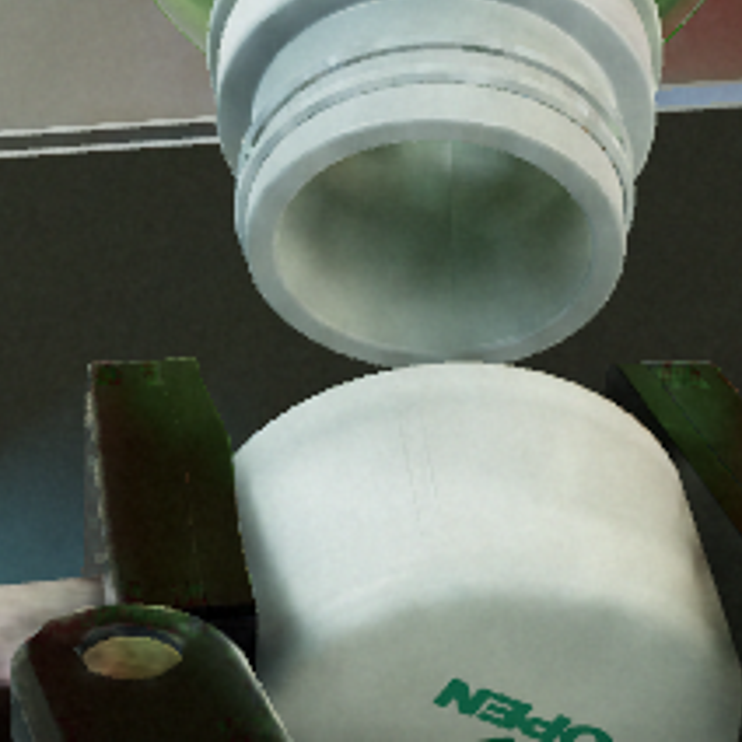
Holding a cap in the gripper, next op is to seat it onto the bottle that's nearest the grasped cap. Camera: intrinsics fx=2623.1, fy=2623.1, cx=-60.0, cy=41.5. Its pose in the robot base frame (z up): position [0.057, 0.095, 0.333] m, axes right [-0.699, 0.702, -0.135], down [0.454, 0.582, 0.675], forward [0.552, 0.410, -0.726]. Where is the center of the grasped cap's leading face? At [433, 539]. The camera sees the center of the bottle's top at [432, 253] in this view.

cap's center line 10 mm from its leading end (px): [461, 666]
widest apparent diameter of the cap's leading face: 501 px
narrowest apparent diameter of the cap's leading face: 349 px
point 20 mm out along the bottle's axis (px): [433, 489]
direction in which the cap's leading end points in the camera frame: [0.00, -0.57, 0.82]
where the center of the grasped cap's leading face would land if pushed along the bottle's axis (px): [433, 232]

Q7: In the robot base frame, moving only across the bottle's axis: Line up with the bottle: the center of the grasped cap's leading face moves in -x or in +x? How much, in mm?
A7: 1.3 mm +x

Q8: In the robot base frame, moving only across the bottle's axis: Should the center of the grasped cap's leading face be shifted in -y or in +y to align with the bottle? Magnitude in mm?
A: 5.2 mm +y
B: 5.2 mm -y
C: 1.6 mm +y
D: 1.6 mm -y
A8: C

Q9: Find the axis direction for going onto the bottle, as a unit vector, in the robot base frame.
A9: [0.00, 0.00, -1.00]

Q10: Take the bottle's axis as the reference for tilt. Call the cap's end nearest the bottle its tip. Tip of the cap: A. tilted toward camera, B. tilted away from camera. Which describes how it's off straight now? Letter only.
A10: B

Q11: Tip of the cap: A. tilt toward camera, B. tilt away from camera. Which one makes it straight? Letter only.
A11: A

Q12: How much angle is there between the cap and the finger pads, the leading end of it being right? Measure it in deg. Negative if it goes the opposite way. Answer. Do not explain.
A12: 0

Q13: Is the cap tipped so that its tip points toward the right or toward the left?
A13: Its tip points toward the left.

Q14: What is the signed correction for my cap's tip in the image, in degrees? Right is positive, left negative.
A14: 9°

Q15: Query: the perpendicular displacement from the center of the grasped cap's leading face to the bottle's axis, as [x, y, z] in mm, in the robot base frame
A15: [1.3, 1.6, 0.0]

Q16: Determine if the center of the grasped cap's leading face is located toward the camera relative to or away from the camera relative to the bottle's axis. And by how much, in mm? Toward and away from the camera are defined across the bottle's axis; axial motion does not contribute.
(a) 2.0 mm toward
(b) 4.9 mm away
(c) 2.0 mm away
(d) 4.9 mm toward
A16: a
